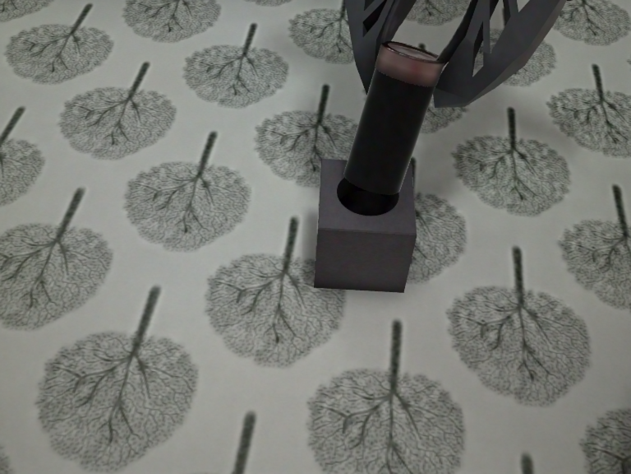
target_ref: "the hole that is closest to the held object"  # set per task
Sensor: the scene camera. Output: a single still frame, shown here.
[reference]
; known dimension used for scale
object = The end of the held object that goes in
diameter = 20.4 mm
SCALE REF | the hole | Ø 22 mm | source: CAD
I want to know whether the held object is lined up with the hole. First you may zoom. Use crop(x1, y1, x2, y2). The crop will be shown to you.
crop(240, 0, 520, 280)
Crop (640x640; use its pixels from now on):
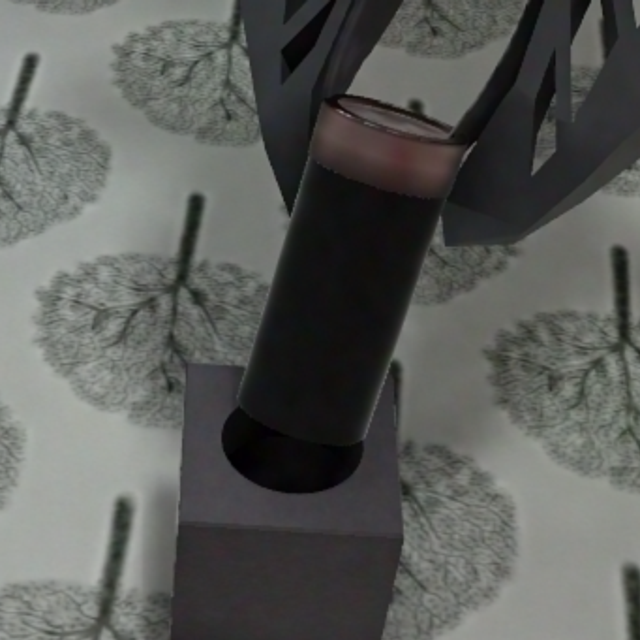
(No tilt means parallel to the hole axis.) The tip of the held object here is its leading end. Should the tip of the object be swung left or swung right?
It should be swung right.
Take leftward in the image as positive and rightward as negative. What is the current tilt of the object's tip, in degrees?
9°
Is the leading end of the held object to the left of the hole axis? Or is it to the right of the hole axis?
right
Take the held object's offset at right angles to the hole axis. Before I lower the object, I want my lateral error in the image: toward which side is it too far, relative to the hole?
The right.
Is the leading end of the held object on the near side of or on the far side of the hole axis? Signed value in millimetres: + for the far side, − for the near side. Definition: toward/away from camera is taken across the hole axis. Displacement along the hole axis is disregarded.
-0.1
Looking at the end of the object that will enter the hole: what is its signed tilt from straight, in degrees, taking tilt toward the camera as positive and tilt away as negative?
24°
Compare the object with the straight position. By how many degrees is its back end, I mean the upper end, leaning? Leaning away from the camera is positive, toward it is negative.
+24°
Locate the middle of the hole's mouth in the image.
(292, 441)
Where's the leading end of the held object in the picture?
(301, 414)
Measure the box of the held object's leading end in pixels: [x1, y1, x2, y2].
[237, 385, 366, 445]
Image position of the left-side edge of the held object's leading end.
(237, 395)
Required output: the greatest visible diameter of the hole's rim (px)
143 px
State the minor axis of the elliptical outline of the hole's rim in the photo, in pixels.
101 px
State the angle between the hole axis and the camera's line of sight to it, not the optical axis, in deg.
45°
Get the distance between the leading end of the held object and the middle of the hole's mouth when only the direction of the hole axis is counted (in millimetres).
6.0 mm
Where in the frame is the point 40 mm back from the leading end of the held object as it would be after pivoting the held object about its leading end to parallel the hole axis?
(332, 199)
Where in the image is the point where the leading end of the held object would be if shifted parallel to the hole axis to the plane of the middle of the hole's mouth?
(297, 442)
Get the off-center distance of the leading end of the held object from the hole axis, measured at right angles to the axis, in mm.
0.8 mm
